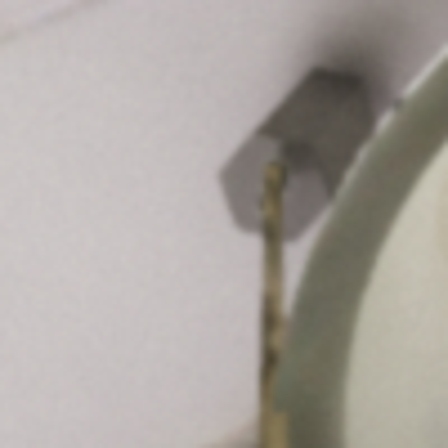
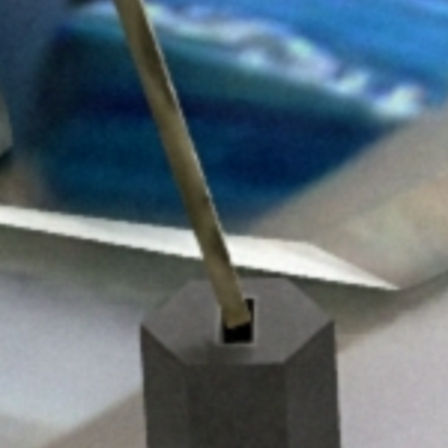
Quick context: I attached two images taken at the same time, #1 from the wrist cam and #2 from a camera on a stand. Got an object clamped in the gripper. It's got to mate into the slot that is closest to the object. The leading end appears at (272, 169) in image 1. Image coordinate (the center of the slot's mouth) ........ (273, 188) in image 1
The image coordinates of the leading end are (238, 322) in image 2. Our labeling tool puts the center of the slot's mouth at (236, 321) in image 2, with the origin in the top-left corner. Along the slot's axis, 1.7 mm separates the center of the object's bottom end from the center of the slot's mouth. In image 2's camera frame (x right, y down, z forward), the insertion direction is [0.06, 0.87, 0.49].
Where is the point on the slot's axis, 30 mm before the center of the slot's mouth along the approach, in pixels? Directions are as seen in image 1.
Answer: (202, 285)

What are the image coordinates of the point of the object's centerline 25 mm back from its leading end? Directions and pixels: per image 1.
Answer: (272, 266)

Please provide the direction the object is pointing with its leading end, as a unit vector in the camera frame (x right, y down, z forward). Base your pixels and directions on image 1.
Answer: [-0.05, -0.24, 0.97]

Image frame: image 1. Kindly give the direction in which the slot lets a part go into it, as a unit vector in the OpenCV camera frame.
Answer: [0.18, -0.15, 0.97]

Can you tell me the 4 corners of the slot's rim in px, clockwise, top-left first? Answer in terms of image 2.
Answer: (220, 299), (254, 298), (252, 342), (218, 343)

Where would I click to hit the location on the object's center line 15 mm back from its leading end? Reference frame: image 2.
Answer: (181, 155)

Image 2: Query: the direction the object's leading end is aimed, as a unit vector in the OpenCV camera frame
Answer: [0.30, 0.86, 0.42]

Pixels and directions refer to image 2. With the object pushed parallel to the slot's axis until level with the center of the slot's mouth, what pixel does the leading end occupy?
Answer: (239, 340)

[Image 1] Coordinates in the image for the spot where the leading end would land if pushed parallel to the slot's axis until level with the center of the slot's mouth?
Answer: (275, 165)

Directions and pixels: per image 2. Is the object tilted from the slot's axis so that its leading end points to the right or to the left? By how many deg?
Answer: 14° right

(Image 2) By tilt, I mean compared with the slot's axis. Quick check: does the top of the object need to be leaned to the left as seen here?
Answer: No.

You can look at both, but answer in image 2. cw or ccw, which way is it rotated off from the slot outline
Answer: ccw

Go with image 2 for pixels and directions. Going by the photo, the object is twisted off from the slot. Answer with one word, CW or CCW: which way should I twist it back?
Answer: CW

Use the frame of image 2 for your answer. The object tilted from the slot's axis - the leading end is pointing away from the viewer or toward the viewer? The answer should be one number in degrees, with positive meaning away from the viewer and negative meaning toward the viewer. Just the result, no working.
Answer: -3

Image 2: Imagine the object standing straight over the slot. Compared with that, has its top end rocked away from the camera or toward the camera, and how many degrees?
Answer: Away from the camera, 3 degrees.

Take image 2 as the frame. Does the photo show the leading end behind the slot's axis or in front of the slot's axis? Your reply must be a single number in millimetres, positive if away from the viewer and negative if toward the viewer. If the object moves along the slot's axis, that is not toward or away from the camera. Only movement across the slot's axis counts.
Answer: -3.0

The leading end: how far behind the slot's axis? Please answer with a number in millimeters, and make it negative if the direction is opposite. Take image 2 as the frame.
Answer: -3.0

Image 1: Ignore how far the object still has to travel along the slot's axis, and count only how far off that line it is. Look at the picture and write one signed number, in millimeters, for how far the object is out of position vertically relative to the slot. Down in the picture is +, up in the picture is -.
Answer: -3.0 mm
